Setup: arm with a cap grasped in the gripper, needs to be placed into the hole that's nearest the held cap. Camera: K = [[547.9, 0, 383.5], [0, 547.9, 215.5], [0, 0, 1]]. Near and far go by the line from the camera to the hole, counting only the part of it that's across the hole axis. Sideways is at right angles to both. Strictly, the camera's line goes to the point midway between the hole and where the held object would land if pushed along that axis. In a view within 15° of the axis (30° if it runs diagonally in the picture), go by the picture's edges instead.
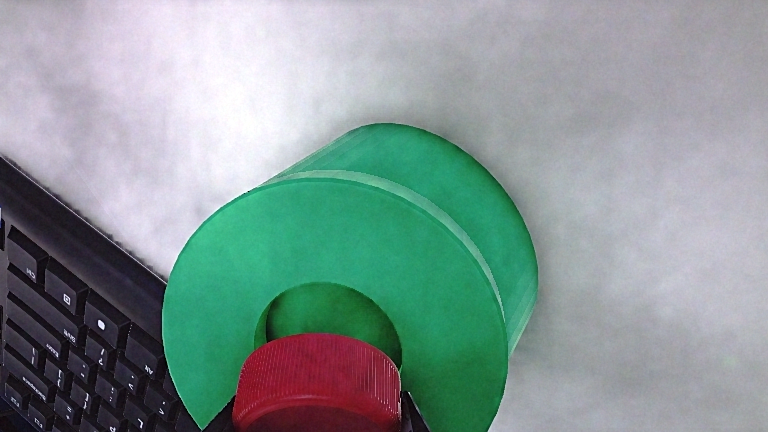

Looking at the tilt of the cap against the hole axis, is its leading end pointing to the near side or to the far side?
near side
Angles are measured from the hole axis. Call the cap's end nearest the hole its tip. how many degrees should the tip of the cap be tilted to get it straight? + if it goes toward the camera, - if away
-20°
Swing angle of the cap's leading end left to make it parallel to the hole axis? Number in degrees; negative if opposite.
-19
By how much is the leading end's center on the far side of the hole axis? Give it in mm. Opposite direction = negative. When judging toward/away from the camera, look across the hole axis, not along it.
-2.5
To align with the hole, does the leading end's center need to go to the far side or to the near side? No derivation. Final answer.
far side
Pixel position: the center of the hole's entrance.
(326, 353)
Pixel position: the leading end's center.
(320, 383)
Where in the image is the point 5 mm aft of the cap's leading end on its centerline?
(318, 406)
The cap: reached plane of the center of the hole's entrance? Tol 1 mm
no
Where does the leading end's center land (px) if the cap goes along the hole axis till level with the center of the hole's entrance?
(338, 347)
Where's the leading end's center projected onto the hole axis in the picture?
(308, 389)
